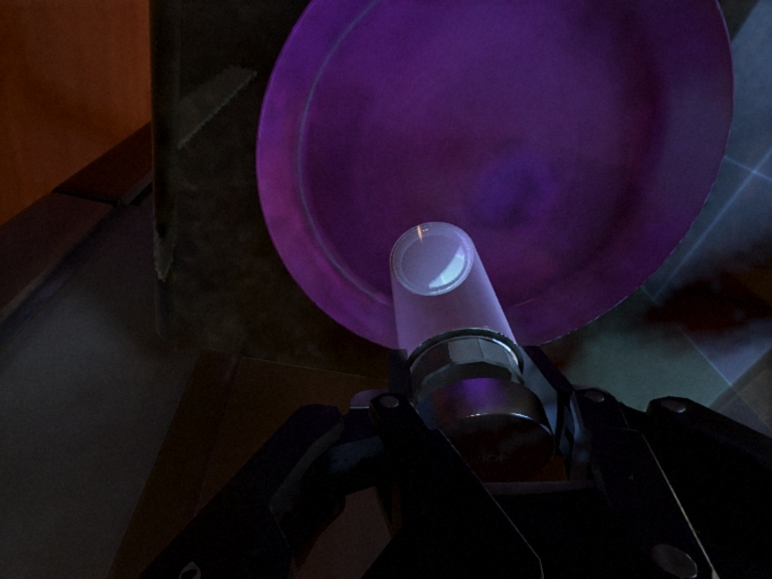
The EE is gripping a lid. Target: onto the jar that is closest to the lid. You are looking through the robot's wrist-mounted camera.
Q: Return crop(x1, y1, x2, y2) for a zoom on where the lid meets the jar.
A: crop(350, 300, 550, 500)
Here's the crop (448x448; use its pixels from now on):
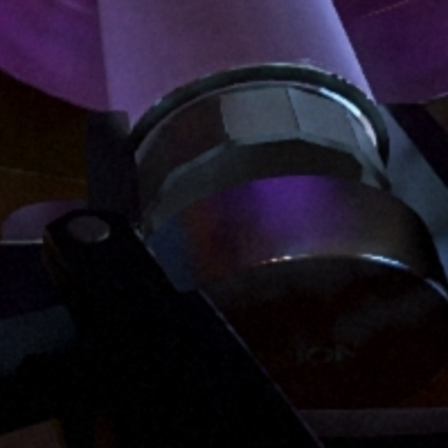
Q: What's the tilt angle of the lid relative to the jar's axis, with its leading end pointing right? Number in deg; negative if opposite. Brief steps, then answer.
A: Leading end at (280, 275)
10 mm back along its center line: (294, 338)
If it were straight, that would be at (296, 336)
The difference has a component of 2.3 px left
At about 7.45 px/mm, that's 2.3 / 7.45 = 0.3 mm
Its back end leans asin(0.3 / 10) = 2° that way, so its leading end points right
So: 2
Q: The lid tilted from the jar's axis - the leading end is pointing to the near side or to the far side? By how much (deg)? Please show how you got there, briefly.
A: If it were straight, the lid would be seen about 54° from end-on
It's seen about 56° from end-on
Its back end leans 56 - 54 = 2° to the far side, so its leading end points to the near side
So: Near side, 2°
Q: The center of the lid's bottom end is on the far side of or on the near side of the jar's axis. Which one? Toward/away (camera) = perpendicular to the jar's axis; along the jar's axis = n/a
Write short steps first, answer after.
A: Leading end at (280, 275), jar at (267, 222)
Gap along the axis ≈ 7.8 mm
Pushed straight on, it lands at (268, 232)
Its miss has a component of 10.1 px to the far side
Scale that way ≈ 4.34 px/mm
Offset = 10.1 / 4.34 = 2.3 mm
So: Far side
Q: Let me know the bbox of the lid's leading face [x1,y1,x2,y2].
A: [130, 174, 433, 358]
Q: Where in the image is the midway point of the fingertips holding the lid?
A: (244, 160)
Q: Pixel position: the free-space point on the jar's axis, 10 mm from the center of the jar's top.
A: (281, 278)
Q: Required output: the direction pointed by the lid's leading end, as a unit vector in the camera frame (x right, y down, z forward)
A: [-0.03, -0.61, 0.79]
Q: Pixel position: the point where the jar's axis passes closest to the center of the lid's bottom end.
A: (278, 265)
